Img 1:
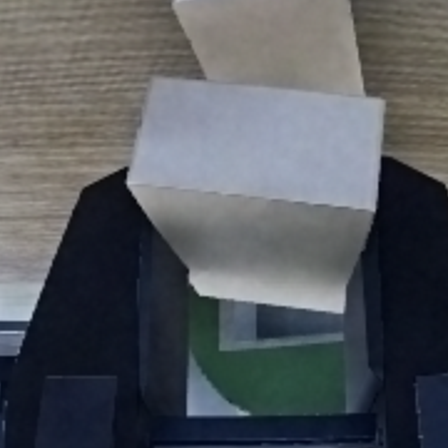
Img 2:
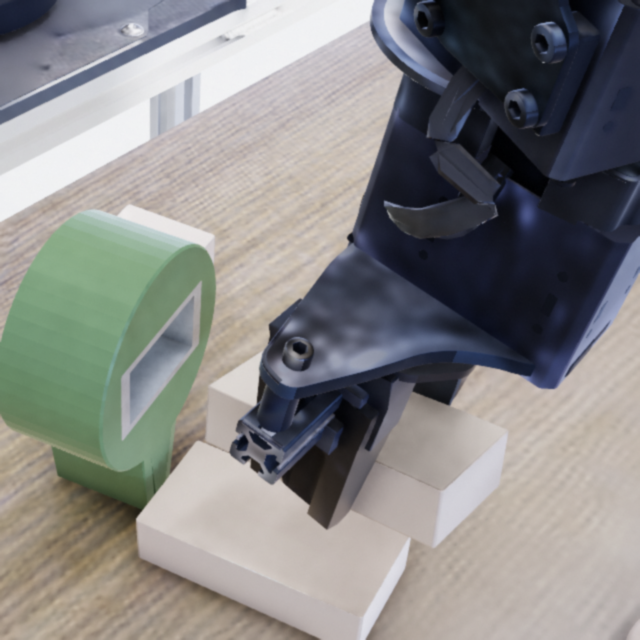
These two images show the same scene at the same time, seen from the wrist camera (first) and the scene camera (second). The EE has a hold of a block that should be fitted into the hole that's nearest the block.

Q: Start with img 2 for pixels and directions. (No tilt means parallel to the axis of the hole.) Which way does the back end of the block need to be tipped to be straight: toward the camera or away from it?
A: The back end needs to be tipped away from the camera.
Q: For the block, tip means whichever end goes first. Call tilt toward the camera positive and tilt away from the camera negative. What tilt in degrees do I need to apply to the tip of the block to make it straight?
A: +12°
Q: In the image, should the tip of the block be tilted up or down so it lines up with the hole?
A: down
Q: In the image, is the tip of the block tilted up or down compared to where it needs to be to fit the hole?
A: up
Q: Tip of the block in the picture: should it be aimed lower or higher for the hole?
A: lower
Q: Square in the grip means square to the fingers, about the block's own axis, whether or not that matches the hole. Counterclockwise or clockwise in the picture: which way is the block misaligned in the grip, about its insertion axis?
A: clockwise
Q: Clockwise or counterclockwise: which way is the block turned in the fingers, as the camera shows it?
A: clockwise
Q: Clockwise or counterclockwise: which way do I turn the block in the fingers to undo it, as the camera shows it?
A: counterclockwise
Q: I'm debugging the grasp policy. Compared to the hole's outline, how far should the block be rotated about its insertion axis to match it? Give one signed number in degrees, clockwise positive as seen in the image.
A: -10°
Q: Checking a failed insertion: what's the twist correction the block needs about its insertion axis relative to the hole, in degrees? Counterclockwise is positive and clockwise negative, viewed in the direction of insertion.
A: 10°
